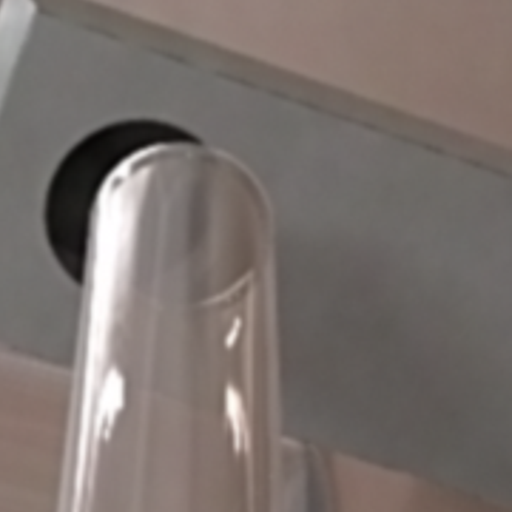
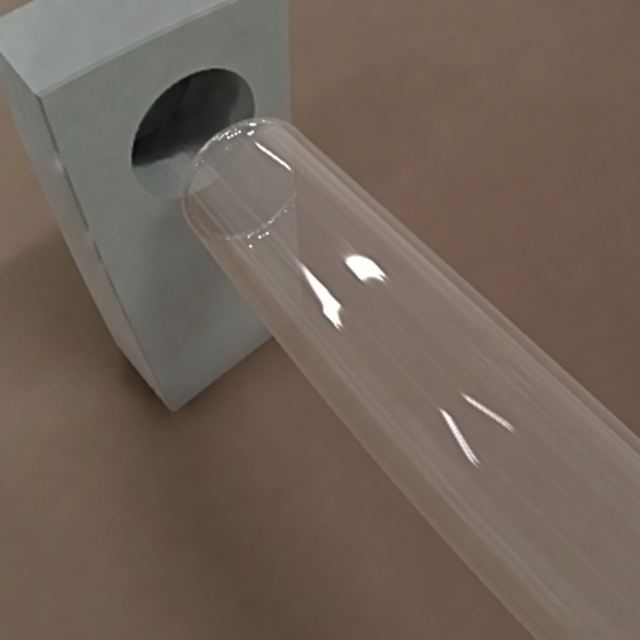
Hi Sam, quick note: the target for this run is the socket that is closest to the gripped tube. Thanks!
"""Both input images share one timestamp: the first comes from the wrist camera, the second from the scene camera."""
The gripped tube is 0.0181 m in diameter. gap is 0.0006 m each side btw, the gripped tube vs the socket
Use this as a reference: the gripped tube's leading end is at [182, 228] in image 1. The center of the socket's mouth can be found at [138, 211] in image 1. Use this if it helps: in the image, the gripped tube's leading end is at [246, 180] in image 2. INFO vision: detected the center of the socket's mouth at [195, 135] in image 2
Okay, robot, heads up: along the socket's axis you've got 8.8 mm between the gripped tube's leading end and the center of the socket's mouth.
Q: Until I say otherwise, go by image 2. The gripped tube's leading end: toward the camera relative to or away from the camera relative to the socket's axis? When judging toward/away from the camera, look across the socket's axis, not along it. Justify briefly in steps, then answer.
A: Image 2: leading end at [246, 180], socket at [195, 135]
Image 1: leading end at [182, 228], socket at [138, 211]
Let g be the gap along the axis, d the offset away from image 2's camera, and s the offset downward in image 2
s ≈ 0.0 mm
In image 2 it looks 8.5 mm out along the axis: 0.73 g + 0.68 d = 8.5
In image 1 it looks 2.8 mm across the axis (right is positive): 0.92 d - 0.4 s = 2.8
Solving: g = 8.8 mm, d = 3.0 mm
Answer: away
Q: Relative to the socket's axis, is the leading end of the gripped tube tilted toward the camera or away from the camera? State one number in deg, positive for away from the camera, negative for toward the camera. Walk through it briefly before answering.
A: If it were straight, the gripped tube would be seen about 53° from end-on
It's seen about 43° from end-on
Its back end leans 53 - 43 = 10° toward the camera, so its leading end points away from the camera
Answer: 10
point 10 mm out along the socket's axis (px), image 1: [153, 236]
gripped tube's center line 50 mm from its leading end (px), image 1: [174, 434]
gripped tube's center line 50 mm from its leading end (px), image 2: [529, 478]
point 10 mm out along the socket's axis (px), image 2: [240, 175]
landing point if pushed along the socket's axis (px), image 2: [207, 146]
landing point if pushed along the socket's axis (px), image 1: [168, 207]
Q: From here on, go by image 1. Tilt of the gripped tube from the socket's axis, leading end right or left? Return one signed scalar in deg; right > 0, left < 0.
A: 10
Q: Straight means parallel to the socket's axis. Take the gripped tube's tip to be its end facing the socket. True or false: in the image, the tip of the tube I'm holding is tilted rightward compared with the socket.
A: True
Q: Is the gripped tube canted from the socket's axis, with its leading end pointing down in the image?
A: no
